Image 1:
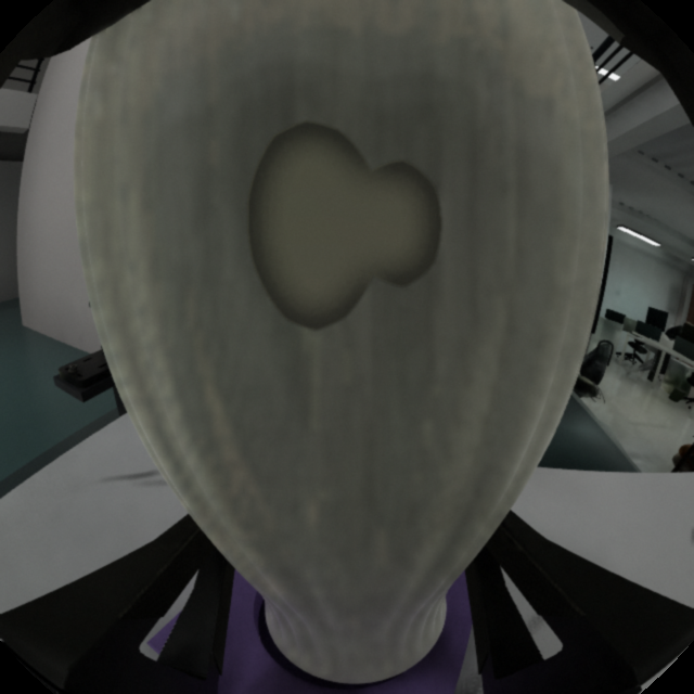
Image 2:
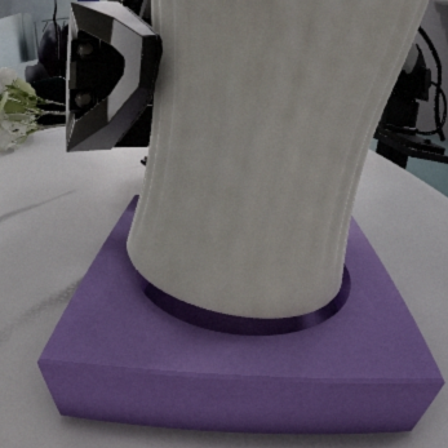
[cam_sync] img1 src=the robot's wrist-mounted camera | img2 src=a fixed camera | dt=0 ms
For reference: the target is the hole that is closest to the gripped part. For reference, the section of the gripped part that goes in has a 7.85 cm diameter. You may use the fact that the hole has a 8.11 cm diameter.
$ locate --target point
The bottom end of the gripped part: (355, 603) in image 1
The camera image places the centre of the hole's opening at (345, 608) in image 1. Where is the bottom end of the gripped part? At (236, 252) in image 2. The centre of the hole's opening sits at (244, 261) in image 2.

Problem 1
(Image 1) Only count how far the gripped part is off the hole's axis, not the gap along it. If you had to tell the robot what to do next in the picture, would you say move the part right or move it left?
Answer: I'd say move it left.
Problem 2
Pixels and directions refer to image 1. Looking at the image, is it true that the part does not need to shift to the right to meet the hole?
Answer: Yes
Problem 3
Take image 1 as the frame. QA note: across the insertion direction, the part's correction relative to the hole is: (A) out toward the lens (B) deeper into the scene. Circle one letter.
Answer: A
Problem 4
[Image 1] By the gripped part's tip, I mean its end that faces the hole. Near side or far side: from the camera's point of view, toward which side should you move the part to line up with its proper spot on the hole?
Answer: Near side
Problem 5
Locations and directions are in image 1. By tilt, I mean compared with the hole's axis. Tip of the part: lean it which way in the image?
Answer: Left
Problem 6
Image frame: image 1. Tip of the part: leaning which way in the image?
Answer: Right
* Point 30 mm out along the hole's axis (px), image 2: (251, 186)
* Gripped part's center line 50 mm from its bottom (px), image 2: (263, 114)
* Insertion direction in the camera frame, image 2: [-0.02, 0.78, 0.63]
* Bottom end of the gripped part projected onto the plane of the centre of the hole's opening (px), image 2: (235, 264)
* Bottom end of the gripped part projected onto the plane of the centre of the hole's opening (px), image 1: (354, 607)
